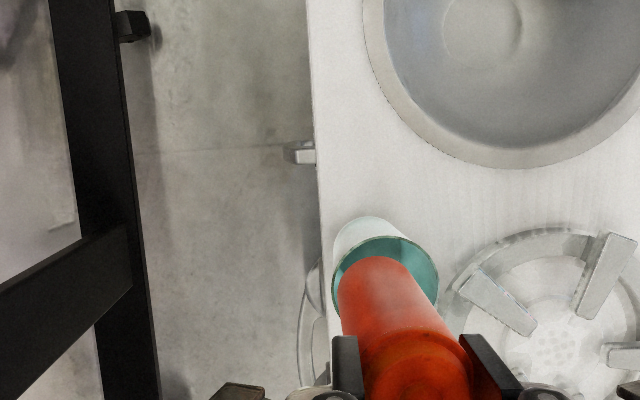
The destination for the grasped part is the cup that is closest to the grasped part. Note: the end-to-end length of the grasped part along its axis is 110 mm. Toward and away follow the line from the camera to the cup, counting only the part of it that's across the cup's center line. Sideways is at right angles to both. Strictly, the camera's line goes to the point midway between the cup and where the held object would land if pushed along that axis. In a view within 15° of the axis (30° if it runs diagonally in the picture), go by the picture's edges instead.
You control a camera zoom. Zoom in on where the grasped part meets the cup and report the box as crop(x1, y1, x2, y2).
crop(260, 140, 520, 400)
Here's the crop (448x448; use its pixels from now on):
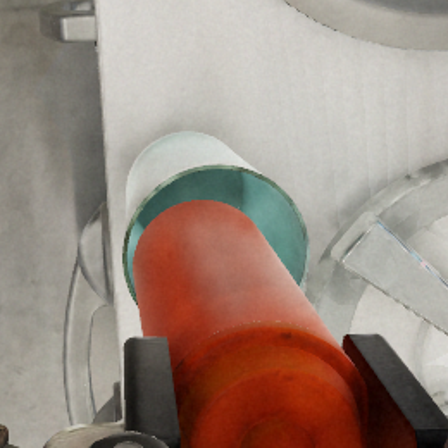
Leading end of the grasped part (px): (200, 265)
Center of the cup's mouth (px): (216, 256)
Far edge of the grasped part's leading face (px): (225, 324)
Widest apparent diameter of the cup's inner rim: 179 px
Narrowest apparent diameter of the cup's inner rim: 170 px
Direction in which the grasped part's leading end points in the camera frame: [-0.03, -0.15, 0.99]
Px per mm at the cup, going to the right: 4.0
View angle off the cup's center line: 20°
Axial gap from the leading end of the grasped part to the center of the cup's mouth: 1.0 mm
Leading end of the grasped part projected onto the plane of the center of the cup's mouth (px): (199, 263)
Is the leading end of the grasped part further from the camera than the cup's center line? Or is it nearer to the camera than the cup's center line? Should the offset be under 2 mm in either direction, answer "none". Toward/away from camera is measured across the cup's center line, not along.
none
